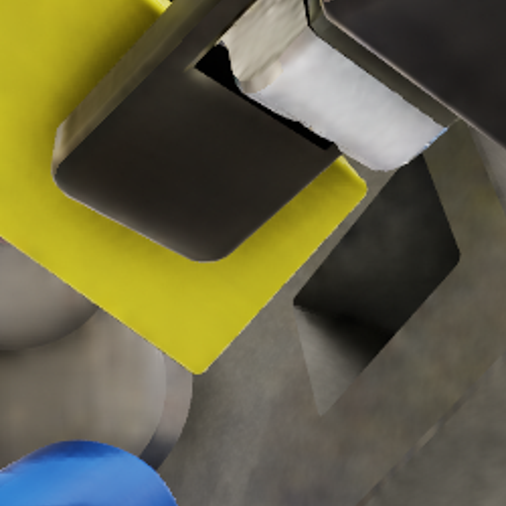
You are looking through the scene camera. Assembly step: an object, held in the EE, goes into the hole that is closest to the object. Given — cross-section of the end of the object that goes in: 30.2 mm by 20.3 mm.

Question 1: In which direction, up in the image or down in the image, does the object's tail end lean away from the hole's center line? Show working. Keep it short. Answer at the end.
Leading end at (256, 243)
30 mm back along its center line: (47, 103)
If it were straight, that would be at (4, 158)
The difference has a component of 65.0 px up in the image
At about 9.71 px/mm, that's 65.0 / 9.71 = 6.7 mm
Its tail end leans asin(6.7 / 30) = 13° that way, so its leading end points down in the image
So: Up
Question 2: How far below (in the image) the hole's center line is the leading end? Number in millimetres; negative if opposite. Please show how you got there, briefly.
Leading end at (256, 243), hole at (368, 282)
Gap along the axis ≈ 16.3 mm
Pushed straight in, it lands at (366, 280)
Its miss has a component of 1.2 px up in the image
Scale that way ≈ 7.73 px/mm
Offset = 1.2 / 7.73 = 0.2 mm
So: -0.2
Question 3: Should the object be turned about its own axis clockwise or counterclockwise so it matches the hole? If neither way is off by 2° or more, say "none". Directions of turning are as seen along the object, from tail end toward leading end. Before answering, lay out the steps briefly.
Across its leading end, its midline runs from (174, 333) to (340, 151)
Matched to the hole, that would run from (168, 312) to (350, 170)
So it's rolled about 16° counterclockwise
So: Clockwise
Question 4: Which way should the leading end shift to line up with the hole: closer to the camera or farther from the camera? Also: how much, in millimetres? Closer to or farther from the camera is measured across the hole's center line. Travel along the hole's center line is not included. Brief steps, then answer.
Leading end at (256, 243), hole at (368, 282)
Gap along the axis ≈ 16.3 mm
Pushed straight in, it lands at (366, 280)
Its miss has a component of 2.8 px farther from the camera
Scale that way ≈ 4.1 px/mm
Offset = 2.8 / 4.1 = 0.7 mm
So: Closer, 0.7 mm
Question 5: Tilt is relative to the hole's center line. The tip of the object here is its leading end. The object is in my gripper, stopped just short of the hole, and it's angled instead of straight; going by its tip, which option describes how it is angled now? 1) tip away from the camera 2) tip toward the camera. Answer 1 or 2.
1
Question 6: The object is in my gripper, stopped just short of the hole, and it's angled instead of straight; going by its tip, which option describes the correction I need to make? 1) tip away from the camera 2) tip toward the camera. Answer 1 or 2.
2
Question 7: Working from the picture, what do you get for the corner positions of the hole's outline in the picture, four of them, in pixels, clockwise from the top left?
(418, 143), (462, 258), (319, 419), (290, 301)
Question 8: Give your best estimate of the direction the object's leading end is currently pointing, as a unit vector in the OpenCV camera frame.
[0.54, 0.40, 0.74]
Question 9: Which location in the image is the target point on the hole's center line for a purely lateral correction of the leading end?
(258, 245)
